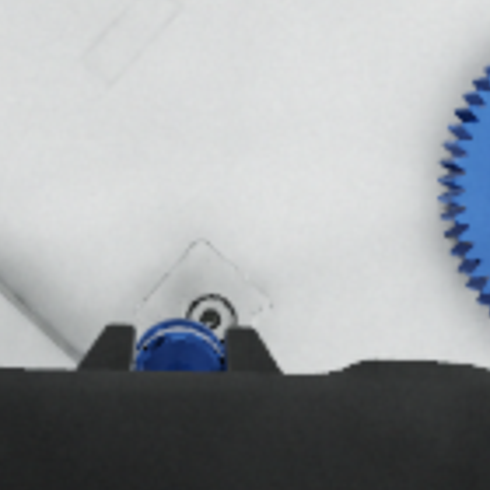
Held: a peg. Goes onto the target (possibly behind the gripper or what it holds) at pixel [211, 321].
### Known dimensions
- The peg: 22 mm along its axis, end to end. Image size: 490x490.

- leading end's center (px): (179, 367)
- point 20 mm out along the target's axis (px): (222, 338)

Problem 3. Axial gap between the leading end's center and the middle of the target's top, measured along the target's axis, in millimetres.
Hard to tell from nearly end-on: about 0 to 19 mm. A side view would settle it.
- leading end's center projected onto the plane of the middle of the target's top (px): (173, 350)

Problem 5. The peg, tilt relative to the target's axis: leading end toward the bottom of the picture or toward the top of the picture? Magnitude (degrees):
Can't tell exactly from this view: probably between 27 degrees up and 9 degrees down. I'd look again from closer, or from another side.

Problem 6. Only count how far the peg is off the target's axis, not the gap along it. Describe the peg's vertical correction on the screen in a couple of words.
Move it up

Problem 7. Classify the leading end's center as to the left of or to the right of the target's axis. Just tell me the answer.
left

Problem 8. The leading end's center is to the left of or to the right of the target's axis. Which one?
left

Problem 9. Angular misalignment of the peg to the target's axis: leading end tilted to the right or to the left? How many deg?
Unclear from this view: probably between 27 degrees left and 9 degrees right. I'd look again from closer, or from another side.
